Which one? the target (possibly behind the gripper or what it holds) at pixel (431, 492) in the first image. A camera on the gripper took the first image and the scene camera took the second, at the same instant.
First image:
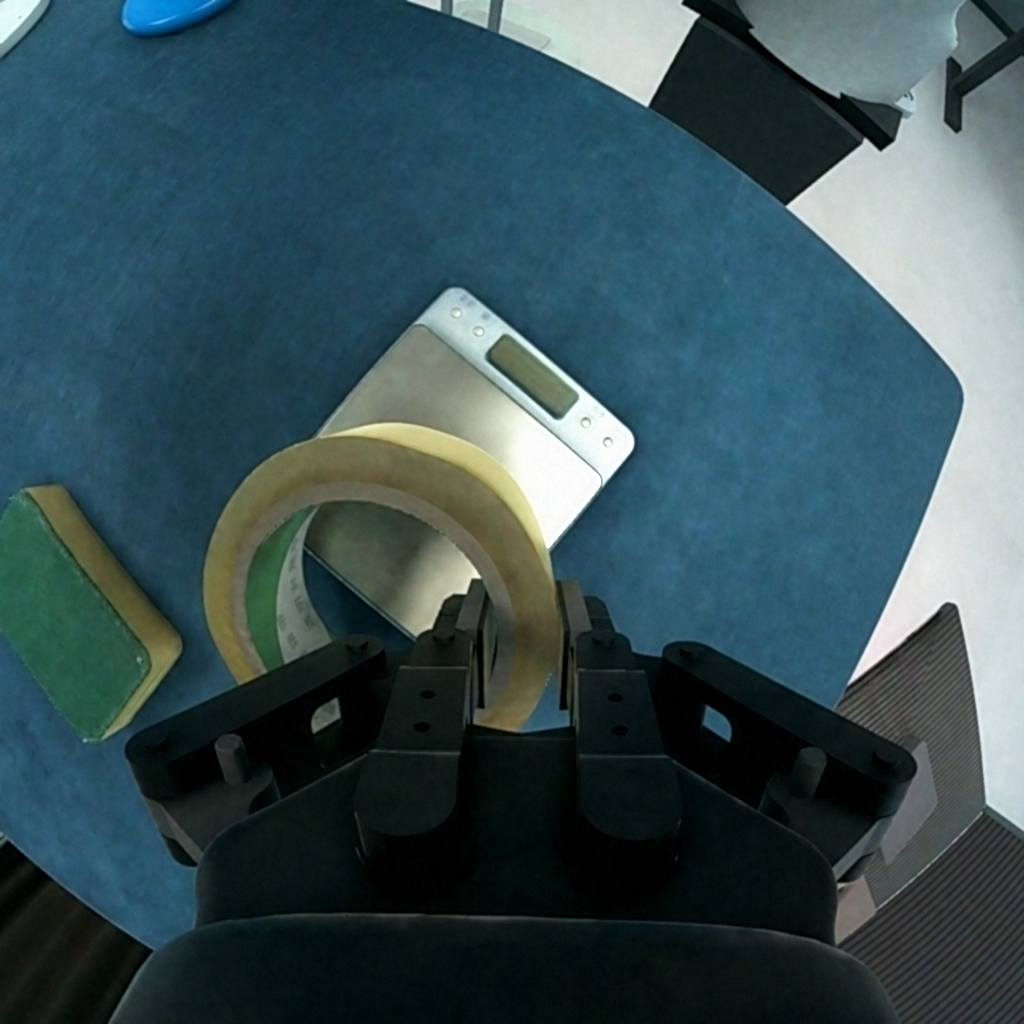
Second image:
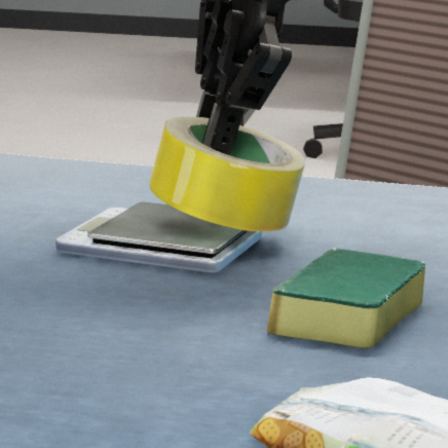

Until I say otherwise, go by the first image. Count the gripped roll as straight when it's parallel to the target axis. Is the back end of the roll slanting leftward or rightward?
It slants leftward.
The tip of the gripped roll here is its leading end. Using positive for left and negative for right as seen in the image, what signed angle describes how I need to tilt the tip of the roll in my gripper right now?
7°
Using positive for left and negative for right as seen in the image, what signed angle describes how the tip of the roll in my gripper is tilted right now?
-7°
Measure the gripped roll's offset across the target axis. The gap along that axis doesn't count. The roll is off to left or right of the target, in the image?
Left
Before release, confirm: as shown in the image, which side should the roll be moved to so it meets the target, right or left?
Right
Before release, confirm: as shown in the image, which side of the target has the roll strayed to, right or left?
Left
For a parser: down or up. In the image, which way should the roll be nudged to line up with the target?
up
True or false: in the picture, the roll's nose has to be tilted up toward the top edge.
False
